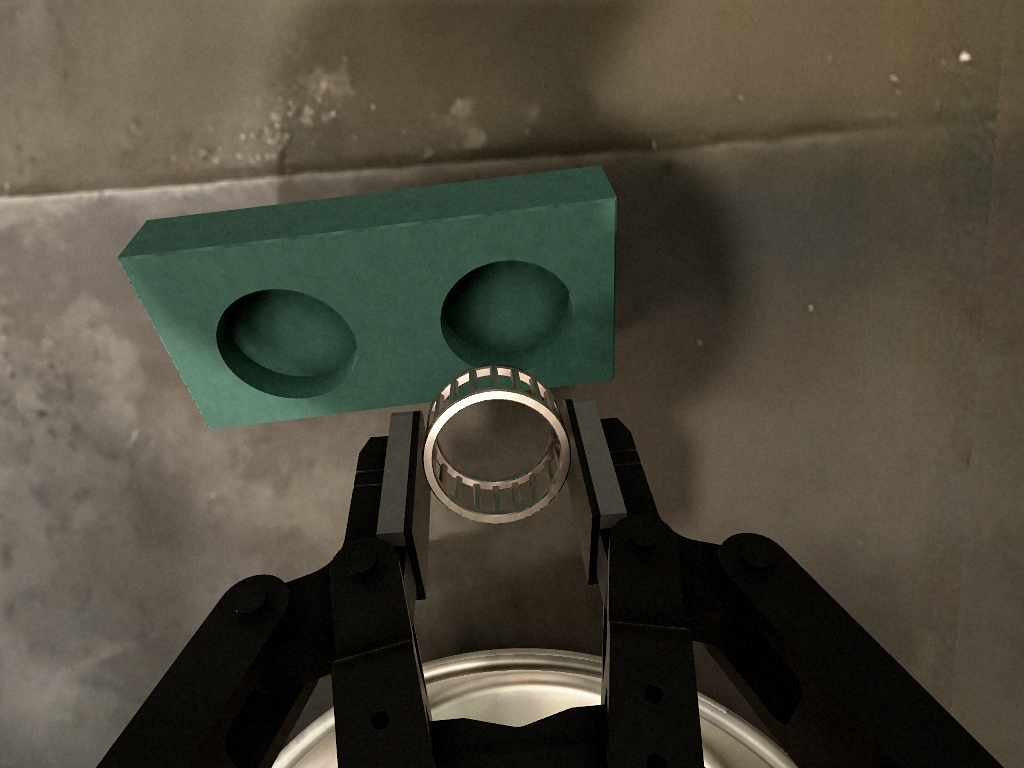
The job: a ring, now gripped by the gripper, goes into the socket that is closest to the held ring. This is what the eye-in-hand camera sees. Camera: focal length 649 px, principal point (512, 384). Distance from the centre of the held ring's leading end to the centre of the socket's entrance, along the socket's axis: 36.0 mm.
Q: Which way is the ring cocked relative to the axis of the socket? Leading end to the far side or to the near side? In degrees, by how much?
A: 19° to the far side

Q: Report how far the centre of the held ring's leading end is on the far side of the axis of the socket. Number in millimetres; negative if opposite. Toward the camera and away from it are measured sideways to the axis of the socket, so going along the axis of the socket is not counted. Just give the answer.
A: +6.9

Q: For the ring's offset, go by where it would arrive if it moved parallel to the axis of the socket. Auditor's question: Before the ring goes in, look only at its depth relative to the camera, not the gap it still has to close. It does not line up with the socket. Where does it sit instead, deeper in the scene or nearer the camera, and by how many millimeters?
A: Deeper in the scene, 6.9 mm

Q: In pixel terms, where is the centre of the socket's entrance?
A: (508, 320)

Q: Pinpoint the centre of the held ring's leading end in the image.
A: (494, 427)

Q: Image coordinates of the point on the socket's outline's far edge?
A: (513, 372)

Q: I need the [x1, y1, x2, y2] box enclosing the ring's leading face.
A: [427, 363, 560, 486]

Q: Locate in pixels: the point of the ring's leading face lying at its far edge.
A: (501, 485)

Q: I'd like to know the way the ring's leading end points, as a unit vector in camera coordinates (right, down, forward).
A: [-0.06, -0.34, 0.94]

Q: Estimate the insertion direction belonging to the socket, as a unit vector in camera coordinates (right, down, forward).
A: [-0.08, -0.63, 0.77]

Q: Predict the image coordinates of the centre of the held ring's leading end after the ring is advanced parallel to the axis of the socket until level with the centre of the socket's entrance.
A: (486, 342)

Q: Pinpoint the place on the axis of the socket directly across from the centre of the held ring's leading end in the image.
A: (519, 403)
